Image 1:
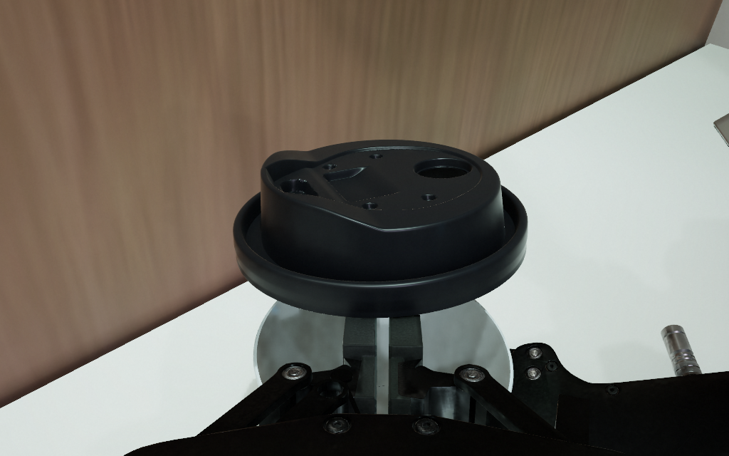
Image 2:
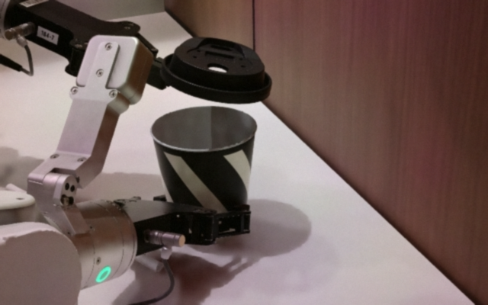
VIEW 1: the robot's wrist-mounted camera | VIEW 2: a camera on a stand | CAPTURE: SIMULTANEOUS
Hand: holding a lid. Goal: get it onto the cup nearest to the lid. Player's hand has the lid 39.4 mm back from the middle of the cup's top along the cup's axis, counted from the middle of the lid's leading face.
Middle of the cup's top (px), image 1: (384, 347)
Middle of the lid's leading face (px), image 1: (379, 236)
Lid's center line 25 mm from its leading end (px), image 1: (377, 161)
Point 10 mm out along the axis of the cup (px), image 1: (386, 326)
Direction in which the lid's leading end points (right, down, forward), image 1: [0.04, 0.90, 0.44]
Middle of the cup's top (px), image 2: (203, 126)
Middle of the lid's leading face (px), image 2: (215, 81)
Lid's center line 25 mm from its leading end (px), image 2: (221, 52)
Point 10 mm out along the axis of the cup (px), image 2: (203, 115)
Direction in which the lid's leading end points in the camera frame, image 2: [-0.19, 0.89, 0.41]
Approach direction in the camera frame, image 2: [0.02, 0.90, 0.44]
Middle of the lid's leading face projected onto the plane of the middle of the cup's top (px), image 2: (217, 126)
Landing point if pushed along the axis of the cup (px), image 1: (370, 324)

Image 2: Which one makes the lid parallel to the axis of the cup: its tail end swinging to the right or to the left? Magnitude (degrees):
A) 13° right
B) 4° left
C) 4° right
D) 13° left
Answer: D

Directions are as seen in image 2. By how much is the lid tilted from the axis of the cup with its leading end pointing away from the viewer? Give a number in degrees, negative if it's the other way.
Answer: -1

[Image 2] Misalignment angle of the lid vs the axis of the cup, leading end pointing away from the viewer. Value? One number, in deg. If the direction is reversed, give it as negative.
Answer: -1

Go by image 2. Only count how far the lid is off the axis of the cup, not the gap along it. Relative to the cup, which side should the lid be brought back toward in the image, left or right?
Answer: Left

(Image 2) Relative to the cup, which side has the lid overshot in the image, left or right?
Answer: Right
